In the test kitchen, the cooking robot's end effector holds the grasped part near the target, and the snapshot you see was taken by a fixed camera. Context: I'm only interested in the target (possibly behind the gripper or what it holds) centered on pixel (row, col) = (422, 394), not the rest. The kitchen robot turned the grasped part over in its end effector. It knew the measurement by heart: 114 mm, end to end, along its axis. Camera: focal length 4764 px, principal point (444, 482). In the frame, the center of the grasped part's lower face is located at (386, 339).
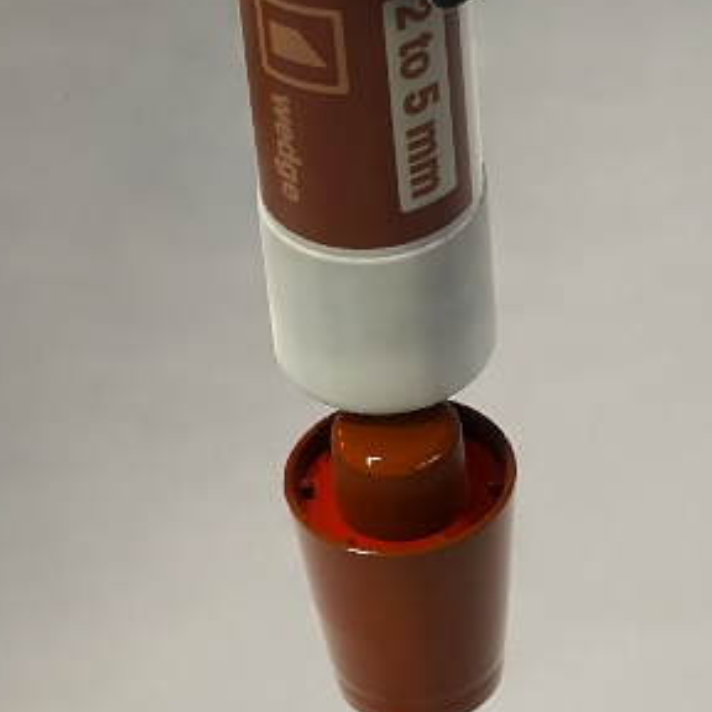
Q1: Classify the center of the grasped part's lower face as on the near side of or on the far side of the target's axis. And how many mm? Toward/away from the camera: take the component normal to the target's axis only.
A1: far side, 8.5 mm
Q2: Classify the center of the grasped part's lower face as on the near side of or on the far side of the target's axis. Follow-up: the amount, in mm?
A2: far side, 8.5 mm
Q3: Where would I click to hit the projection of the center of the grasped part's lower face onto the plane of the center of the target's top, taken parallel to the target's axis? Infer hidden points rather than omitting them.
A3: (387, 352)
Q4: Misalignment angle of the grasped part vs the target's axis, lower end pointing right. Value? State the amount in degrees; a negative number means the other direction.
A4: -1
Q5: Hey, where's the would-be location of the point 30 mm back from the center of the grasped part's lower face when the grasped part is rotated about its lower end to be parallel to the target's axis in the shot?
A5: (354, 47)
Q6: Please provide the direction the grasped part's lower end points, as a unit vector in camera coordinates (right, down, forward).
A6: [0.06, 0.72, 0.70]
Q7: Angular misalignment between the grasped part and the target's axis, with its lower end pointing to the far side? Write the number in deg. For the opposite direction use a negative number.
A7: 1
